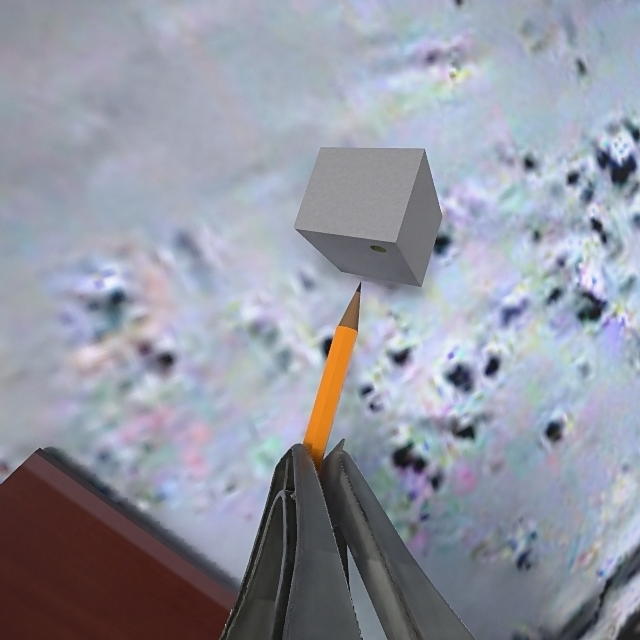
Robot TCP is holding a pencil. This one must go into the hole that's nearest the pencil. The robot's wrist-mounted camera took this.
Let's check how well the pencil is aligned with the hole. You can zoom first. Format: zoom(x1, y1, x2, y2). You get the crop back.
zoom(270, 210, 460, 400)
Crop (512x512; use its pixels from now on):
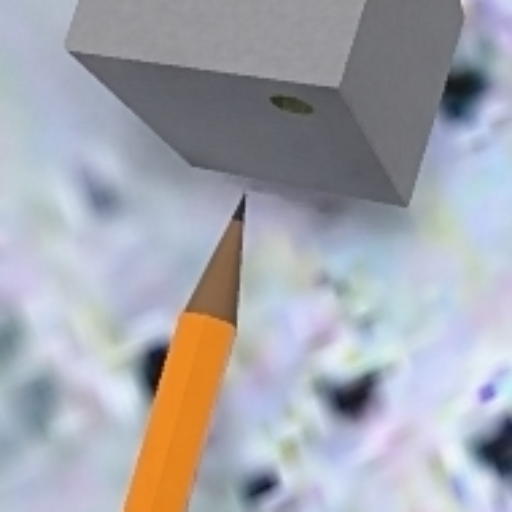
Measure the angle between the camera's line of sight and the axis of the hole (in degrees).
71°
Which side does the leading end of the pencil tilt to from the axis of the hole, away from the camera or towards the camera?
Away
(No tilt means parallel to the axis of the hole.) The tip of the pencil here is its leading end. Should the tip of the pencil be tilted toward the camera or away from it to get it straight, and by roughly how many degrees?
Toward the camera, 5°
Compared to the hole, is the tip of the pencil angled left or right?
Left.
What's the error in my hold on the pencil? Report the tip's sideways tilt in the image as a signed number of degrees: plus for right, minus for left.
-2°
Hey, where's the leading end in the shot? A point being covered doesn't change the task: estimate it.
[245, 192]
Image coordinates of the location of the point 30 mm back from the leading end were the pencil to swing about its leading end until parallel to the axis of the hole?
[172, 424]
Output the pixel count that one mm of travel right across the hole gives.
7.7
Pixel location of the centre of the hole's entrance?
[291, 105]
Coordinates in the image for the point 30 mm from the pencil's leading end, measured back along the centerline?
[179, 426]
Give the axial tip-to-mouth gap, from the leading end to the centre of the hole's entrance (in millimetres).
14.0 mm
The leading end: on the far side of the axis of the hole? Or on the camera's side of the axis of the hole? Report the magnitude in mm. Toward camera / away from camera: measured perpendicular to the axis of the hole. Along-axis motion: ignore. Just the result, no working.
Camera's side, 4.8 mm
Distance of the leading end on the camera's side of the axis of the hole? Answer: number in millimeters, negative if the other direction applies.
4.8
